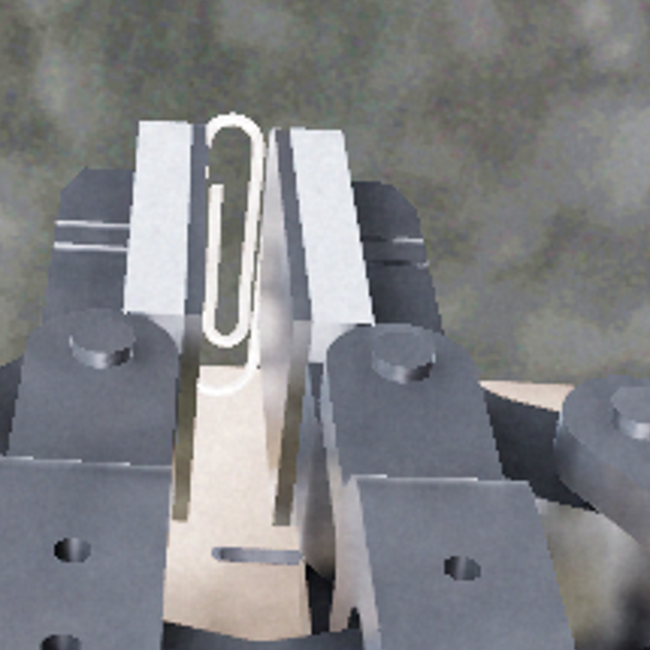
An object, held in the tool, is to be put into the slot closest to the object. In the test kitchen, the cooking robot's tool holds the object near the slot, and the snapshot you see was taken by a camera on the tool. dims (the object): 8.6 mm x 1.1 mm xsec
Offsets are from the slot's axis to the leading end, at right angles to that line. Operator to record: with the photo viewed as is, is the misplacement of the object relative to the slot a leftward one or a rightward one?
Leftward
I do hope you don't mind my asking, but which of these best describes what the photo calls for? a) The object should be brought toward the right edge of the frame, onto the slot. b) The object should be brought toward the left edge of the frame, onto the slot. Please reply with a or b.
a
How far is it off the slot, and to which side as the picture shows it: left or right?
7 mm to the left
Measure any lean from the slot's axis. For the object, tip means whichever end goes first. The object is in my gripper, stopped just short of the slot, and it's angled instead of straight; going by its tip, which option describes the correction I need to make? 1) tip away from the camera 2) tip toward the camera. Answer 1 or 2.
1
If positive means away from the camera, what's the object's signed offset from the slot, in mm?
+9 mm
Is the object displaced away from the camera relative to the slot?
Yes
